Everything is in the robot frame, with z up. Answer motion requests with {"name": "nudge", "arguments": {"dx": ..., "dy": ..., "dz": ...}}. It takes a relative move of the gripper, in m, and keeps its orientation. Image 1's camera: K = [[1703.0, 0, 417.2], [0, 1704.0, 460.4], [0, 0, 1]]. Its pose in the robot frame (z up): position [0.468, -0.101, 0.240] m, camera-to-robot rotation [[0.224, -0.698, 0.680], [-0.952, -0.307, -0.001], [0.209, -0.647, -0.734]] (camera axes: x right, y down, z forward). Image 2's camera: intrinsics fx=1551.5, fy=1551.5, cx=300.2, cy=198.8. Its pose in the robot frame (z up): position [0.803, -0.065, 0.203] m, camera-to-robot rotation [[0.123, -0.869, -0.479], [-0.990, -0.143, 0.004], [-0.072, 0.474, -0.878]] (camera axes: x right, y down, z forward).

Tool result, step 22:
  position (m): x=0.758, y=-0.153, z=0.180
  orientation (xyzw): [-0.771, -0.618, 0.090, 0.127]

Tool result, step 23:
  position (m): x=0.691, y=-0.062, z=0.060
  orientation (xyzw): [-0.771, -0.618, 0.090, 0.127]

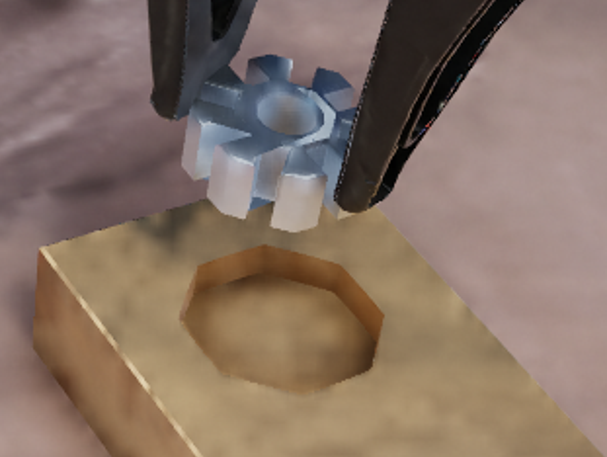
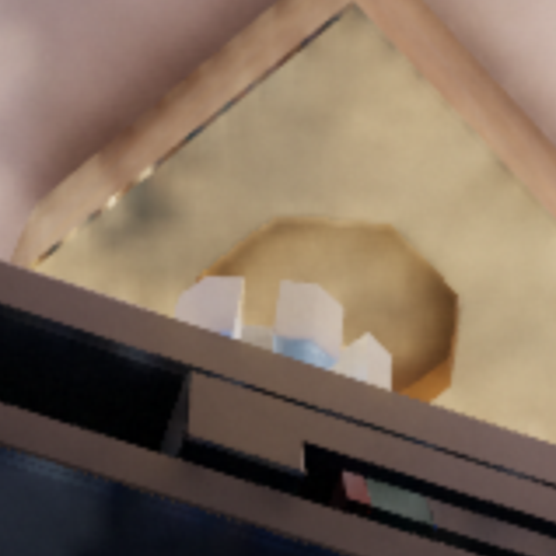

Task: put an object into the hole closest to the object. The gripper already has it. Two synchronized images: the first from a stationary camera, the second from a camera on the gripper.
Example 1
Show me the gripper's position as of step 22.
x=0.758, y=-0.153, z=0.180
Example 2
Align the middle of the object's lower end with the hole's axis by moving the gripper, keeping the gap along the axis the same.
{"name": "nudge", "arguments": {"dx": -0.008, "dy": -0.008, "dz": 0.000}}
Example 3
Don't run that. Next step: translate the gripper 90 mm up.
{"name": "nudge", "arguments": {"dx": 0.000, "dy": 0.000, "dz": 0.090}}
